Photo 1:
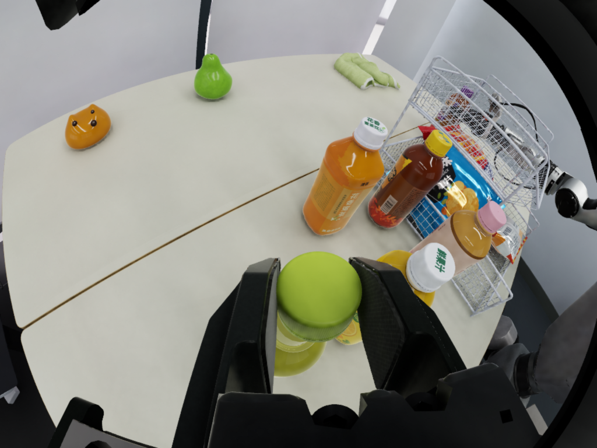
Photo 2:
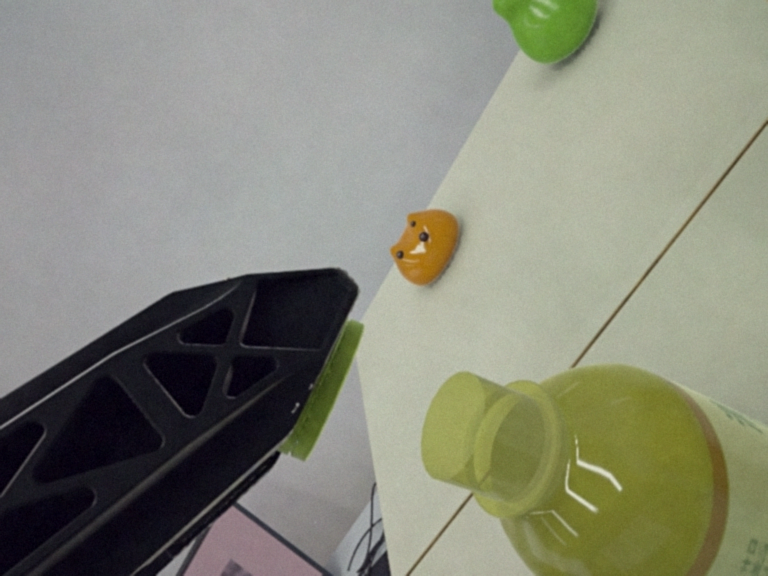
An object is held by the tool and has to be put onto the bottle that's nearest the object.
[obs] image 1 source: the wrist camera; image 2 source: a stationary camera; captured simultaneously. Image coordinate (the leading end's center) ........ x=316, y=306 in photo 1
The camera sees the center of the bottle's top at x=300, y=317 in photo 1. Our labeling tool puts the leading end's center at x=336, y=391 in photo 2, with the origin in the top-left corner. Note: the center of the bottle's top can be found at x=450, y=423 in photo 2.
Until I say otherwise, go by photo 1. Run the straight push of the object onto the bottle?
Not yet. Swing the object's rear end 13° right and 8° toward the bottom of the picture, pivoting on its leading end. Shift the object 0.0006 m right and 0.0016 m toward the top of the picture. Then slide it straight on.
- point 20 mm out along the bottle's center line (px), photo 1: x=312, y=307
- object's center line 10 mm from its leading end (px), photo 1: x=318, y=295
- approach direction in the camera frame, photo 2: [0.87, 0.38, 0.31]
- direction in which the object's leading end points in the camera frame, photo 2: [0.91, 0.41, 0.05]
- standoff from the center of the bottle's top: 0.0271 m
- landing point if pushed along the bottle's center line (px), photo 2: x=447, y=431
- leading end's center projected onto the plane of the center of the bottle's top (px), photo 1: x=299, y=320
